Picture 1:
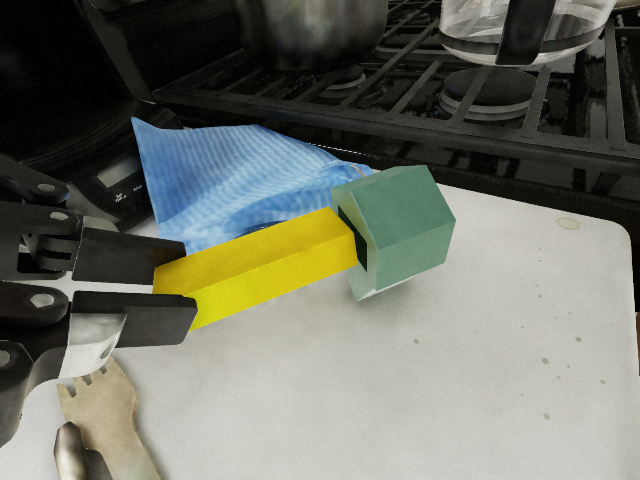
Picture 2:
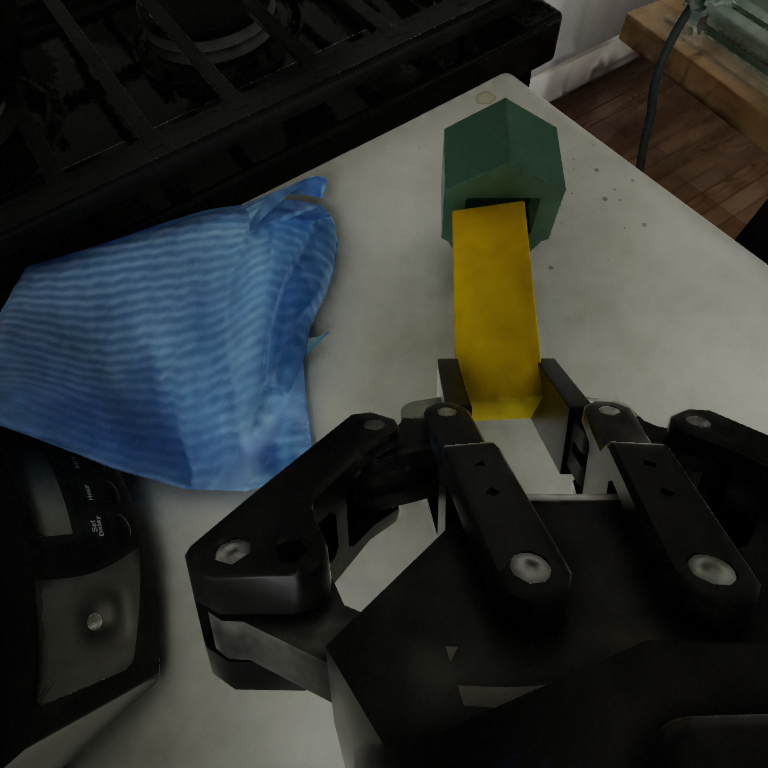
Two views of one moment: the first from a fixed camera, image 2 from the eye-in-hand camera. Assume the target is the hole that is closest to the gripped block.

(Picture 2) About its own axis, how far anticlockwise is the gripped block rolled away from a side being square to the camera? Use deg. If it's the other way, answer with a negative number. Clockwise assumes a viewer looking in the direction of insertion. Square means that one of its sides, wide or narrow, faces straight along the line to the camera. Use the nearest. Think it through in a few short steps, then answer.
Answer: Across its leading end, its midline runs from [454, 226] to [524, 216]
Square to the camera, that would run from [454, 225] to [524, 216]
So it's rolled about 1° anticlockwise
Final answer: +1
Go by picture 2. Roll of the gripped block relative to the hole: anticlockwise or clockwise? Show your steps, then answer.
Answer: Across its leading end, its midline runs from [454, 226] to [524, 216]
Matched to the hole, that would run from [454, 221] to [523, 221]
So it's rolled about 11° anticlockwise
Final answer: anticlockwise
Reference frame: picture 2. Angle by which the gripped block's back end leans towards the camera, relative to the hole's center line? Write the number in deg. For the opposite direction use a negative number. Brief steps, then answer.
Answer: Leading end at [488, 221]
50 mm back along its center line: [495, 326]
If it were straight, that would be at [494, 325]
The difference has a component of 0.3 px further from the camera
At about 1.51 px/mm, that's 0.3 / 1.51 = 0.2 mm
Its back end leans asin(0.2 / 50) = 0° that way
Final answer: 0
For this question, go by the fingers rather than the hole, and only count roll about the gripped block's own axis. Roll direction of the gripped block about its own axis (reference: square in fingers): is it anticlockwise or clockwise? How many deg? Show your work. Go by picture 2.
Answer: Across its leading end, its midline runs from [454, 226] to [524, 216]
Square in the fingers, that would run from [454, 221] to [523, 221]
So it's rolled about 11° anticlockwise
Final answer: 11° anticlockwise
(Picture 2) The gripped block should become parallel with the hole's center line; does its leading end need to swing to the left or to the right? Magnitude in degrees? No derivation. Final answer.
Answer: 0°
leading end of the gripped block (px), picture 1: [343, 234]
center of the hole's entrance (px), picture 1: [352, 237]
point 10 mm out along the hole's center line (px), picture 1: [332, 245]
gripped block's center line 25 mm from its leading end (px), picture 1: [293, 252]
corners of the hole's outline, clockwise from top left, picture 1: [337, 203], [367, 242], [367, 272], [340, 233]
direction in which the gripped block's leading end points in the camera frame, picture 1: [0.92, -0.34, 0.20]
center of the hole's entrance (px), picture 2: [499, 216]
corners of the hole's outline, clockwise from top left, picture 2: [466, 198], [541, 197], [530, 233], [461, 233]
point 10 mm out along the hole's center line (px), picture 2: [500, 235]
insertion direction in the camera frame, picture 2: [0.05, -0.90, 0.44]
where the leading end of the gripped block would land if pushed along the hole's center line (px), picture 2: [488, 217]
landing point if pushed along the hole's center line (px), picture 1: [347, 232]
